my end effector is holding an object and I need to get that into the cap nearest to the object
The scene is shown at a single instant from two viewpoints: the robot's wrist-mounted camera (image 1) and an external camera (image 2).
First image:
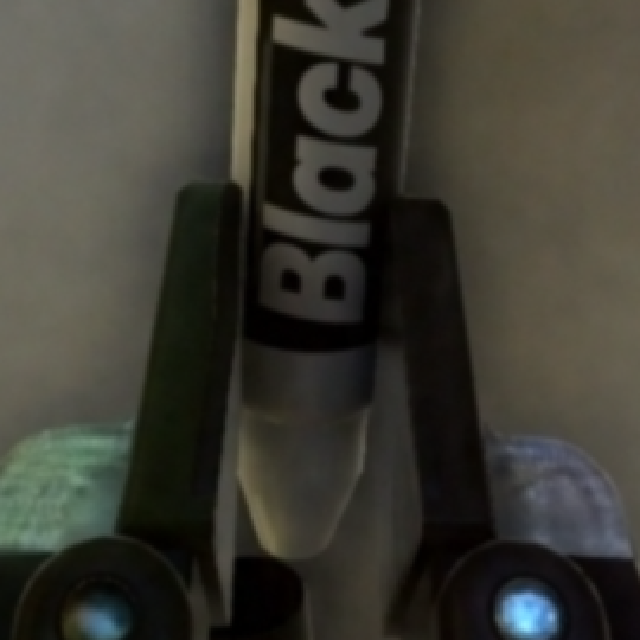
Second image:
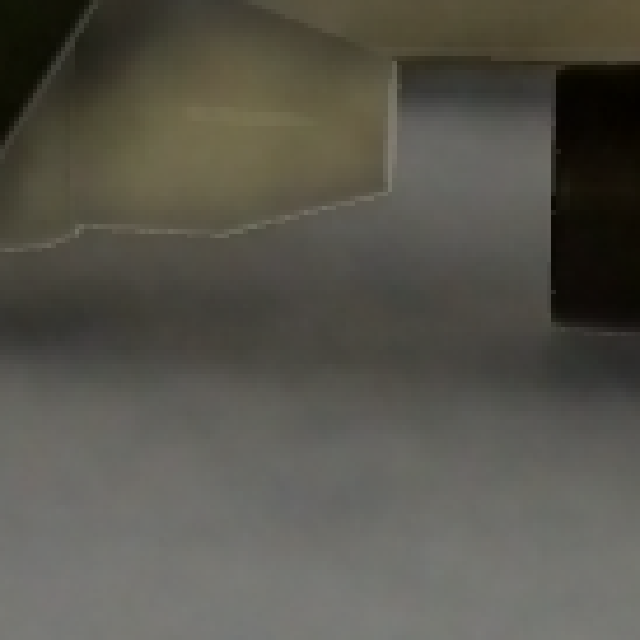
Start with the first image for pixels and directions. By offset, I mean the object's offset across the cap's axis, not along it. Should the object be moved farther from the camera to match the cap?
Yes
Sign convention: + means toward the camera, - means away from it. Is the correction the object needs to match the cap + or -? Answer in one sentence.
The correction is -.
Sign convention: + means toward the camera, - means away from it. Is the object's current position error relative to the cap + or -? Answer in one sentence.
The error is +.
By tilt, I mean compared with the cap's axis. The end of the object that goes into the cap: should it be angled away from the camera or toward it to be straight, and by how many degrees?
Toward the camera, 1.7°
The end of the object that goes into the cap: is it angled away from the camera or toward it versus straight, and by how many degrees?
Away from the camera, 1.7°
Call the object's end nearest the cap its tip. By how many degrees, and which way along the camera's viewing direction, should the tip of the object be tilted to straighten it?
1.7° toward the camera
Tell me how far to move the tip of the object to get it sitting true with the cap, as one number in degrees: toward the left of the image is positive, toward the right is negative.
-4.5°
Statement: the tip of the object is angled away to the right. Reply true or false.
false
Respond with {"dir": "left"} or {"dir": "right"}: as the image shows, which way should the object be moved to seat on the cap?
{"dir": "left"}
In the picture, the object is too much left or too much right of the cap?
Too much right
